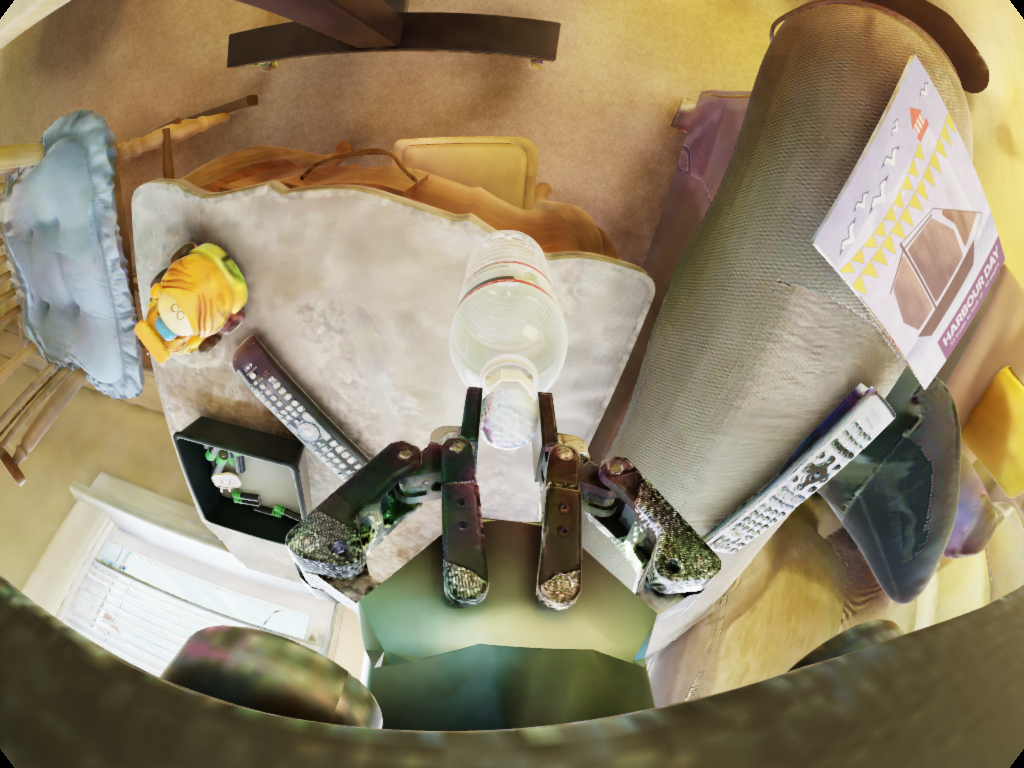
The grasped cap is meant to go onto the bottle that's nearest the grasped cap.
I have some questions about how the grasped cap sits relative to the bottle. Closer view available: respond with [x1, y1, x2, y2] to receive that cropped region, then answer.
[450, 340, 550, 440]
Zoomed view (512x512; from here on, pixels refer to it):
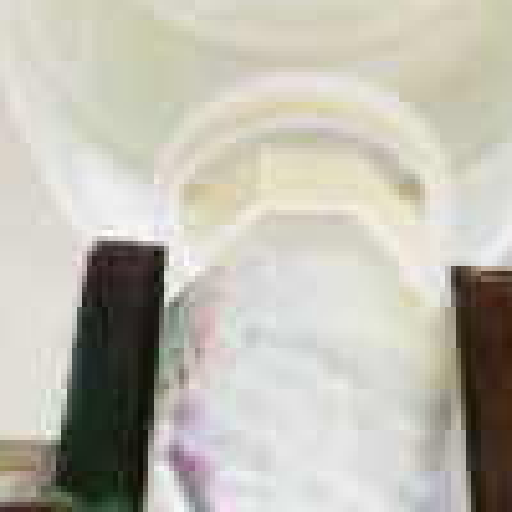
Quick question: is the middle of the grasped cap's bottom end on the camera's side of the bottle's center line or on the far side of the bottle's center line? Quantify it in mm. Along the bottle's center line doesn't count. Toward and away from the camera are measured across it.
Far side, 5.9 mm
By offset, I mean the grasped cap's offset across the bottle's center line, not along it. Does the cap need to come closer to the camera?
Yes.
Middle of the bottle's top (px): x=303, y=296
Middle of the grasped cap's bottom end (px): x=296, y=375
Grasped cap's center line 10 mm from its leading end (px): x=296, y=447
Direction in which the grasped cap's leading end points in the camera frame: [-0.01, -0.55, 0.84]
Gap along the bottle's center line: 3.5 mm
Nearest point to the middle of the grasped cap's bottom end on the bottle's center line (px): x=303, y=320
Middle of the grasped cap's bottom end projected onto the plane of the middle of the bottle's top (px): x=295, y=350
